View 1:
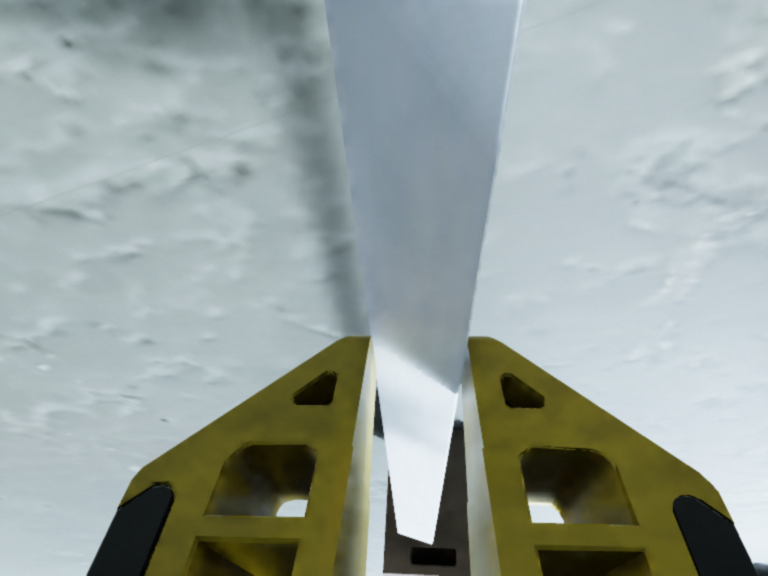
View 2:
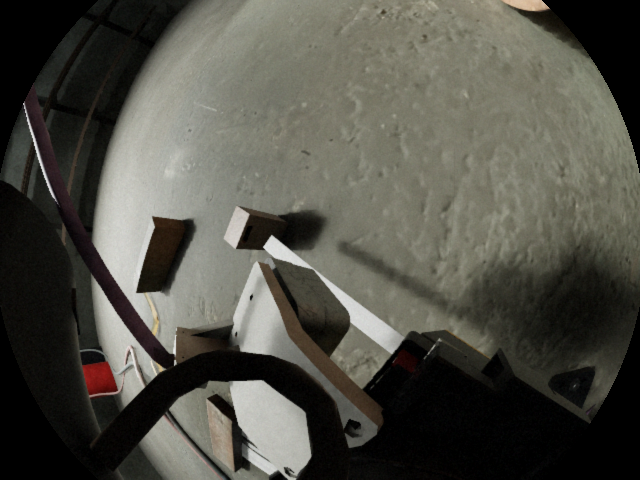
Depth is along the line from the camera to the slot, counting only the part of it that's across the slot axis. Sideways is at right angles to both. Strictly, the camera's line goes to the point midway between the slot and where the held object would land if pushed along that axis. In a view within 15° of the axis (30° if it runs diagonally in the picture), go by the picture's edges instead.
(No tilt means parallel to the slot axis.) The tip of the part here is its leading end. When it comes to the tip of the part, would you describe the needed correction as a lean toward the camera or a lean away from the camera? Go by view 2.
Toward
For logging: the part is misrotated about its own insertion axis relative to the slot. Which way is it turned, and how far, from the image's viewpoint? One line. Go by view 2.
clockwise 15 degrees
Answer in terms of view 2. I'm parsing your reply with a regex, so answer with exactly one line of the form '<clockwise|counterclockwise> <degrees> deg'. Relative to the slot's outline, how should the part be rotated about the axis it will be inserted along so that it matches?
counterclockwise 15 deg
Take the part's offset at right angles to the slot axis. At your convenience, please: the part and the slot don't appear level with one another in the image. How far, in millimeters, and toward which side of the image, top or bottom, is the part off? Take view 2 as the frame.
Toward the top, 6.5 mm
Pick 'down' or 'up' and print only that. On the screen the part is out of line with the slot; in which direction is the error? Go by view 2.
up
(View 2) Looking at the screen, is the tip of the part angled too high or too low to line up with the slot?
Too high
